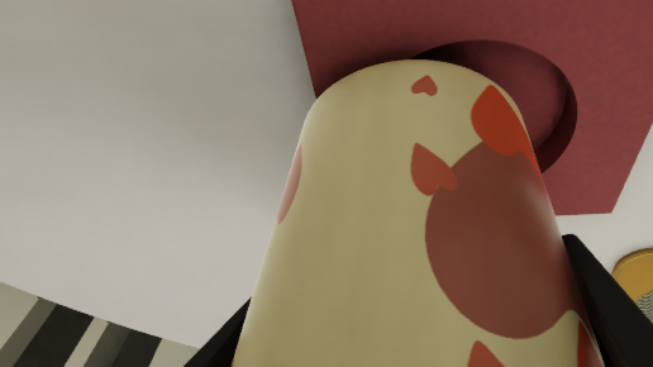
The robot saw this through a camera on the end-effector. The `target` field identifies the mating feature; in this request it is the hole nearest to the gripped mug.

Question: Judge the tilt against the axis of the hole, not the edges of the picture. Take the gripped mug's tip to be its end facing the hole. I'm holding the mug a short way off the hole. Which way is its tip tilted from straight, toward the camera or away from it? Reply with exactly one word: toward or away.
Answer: toward
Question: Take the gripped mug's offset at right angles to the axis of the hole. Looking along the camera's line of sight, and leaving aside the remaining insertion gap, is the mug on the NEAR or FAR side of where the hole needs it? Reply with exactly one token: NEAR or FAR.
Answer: NEAR
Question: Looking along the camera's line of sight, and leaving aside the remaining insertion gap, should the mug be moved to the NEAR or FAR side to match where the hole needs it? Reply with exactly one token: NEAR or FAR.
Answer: FAR
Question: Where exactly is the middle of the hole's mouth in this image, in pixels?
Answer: [470, 133]
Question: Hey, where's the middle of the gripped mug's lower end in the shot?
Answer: [415, 141]
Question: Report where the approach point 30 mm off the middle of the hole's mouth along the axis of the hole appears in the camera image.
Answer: [482, 197]
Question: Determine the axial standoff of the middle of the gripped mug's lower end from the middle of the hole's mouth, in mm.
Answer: 3.7 mm
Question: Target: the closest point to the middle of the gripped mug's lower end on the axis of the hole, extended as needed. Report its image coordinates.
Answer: [471, 139]
